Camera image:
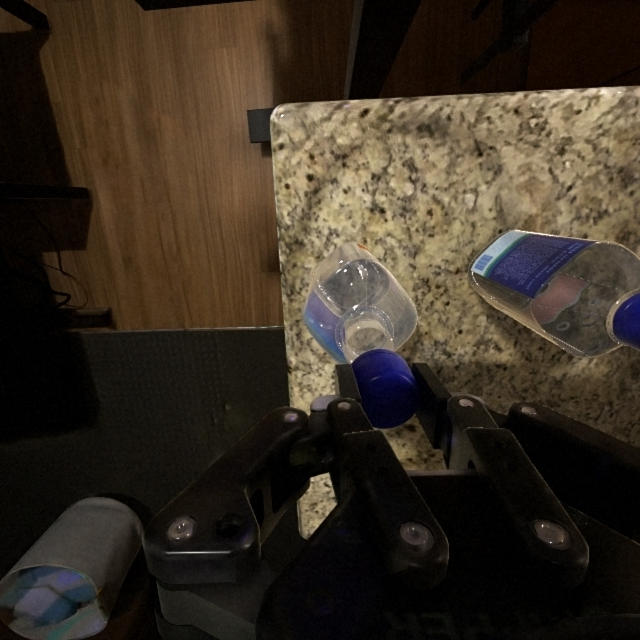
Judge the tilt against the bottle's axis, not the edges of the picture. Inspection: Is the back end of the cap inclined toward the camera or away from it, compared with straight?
The back end is inclined 3° away from the camera.
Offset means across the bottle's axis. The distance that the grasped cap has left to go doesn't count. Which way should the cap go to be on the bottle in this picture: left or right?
left
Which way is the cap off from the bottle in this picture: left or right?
right
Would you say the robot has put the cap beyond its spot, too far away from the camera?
Yes
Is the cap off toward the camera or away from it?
away
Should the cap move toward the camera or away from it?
toward
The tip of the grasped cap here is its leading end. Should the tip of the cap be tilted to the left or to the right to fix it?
The tip should be tilted to the right.
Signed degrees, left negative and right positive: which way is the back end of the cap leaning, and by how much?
+2°
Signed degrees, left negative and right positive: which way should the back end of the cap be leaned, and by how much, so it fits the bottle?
-2°
